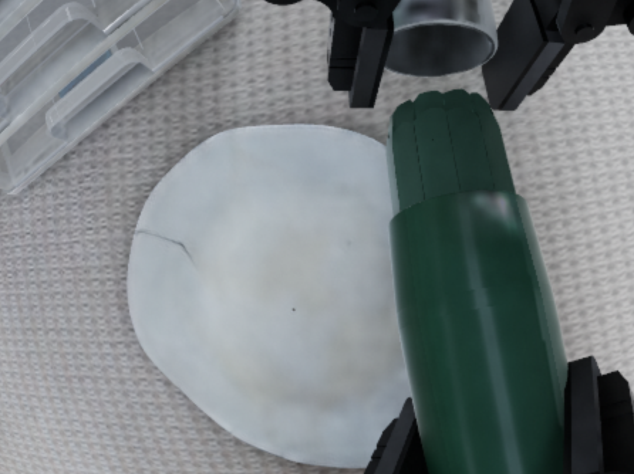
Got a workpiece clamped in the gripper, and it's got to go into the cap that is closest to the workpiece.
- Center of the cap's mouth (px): (434, 52)
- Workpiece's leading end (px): (440, 117)
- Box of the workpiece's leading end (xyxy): [388, 87, 490, 143]
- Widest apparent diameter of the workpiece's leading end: 103 px
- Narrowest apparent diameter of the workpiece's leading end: 54 px
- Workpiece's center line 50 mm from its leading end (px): (471, 287)
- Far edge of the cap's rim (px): (436, 75)
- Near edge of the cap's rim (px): (432, 24)
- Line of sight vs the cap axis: 63.7°
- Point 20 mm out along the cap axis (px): (438, 114)
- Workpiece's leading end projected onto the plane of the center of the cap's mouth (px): (435, 52)
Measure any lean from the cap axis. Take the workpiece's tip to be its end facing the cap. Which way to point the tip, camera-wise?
Toward the camera.
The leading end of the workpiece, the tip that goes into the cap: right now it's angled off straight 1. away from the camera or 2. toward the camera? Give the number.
1
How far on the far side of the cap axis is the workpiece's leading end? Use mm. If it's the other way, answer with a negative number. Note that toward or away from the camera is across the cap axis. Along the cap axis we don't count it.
0.1
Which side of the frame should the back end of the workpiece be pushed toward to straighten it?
Left
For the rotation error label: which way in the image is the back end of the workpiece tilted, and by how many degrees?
Right, 4.8°
